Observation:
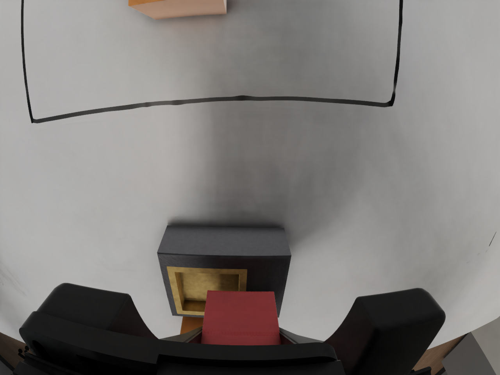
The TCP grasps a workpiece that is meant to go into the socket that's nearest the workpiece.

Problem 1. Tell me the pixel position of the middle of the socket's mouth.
(208, 294)
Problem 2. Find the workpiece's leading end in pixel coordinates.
(240, 311)
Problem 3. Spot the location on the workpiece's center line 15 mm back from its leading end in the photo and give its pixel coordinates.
(240, 330)
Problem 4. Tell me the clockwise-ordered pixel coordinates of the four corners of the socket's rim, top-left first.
(174, 271), (239, 274), (238, 312), (182, 310)
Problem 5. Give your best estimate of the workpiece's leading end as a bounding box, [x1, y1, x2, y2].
[207, 289, 274, 328]
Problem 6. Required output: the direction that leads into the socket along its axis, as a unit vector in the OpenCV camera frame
[-0.04, -0.44, 0.90]
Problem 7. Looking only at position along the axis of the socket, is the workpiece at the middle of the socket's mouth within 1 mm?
no
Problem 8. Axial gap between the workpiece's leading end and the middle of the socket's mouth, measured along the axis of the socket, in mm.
15.2 mm
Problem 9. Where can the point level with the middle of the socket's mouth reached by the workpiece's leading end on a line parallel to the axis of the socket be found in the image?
(239, 294)
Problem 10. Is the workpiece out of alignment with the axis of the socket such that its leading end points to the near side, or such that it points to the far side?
far side
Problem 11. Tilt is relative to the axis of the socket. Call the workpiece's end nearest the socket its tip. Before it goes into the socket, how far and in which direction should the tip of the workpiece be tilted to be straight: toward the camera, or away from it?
3° toward the camera
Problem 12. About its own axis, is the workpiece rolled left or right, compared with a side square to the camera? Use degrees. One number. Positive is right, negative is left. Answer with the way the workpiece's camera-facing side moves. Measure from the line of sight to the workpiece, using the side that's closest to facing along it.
1
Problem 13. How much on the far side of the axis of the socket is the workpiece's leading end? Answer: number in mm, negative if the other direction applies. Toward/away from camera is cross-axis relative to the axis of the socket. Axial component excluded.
-1.9
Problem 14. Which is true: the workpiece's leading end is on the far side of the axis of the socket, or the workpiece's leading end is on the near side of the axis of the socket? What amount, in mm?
near side, 1.9 mm
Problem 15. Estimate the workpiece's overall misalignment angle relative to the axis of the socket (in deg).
3°
